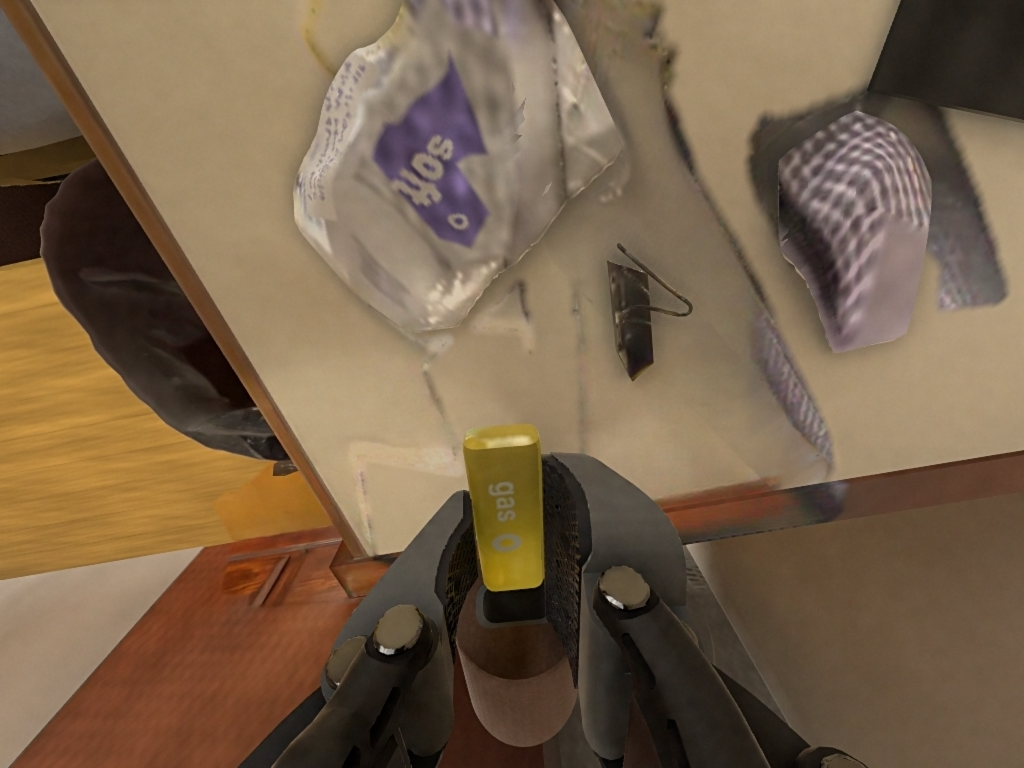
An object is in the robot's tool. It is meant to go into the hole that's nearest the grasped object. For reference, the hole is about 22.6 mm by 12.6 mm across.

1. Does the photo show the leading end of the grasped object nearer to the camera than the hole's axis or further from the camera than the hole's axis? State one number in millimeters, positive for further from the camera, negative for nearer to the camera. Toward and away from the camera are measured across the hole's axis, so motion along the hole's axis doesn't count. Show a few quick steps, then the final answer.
Leading end at (514, 577), hole at (516, 601)
Gap along the axis ≈ 3.0 mm
Pushed straight in, it lands at (514, 582)
Its miss has a component of 19.0 px further from the camera
Scale that way ≈ 2.88 px/mm
Offset = 19.0 / 2.88 = 6.6 mm
=> 6.6
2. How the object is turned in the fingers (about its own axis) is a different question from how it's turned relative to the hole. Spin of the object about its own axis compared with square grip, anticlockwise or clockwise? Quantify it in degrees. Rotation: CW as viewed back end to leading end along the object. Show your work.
Across its leading end, its midline runs from (485, 579) to (542, 574)
Square in the fingers, that would run from (485, 579) to (542, 574)
So it's rolled about 0°
=> 0°
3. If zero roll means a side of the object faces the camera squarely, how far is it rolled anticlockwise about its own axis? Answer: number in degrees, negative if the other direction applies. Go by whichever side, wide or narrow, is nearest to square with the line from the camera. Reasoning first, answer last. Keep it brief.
Across its leading end, its midline runs from (485, 579) to (542, 574)
Square to the camera, that would run from (485, 580) to (542, 573)
So it's rolled about 1° clockwise
=> -1
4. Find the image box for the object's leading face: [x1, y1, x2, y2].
[485, 561, 543, 593]
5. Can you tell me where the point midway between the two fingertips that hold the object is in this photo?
(507, 495)
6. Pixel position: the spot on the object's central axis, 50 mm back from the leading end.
(503, 465)
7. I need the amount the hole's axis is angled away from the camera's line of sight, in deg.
30°
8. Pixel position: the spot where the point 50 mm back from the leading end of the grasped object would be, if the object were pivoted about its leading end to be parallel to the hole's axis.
(503, 466)
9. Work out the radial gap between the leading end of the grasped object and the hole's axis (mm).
6.6 mm
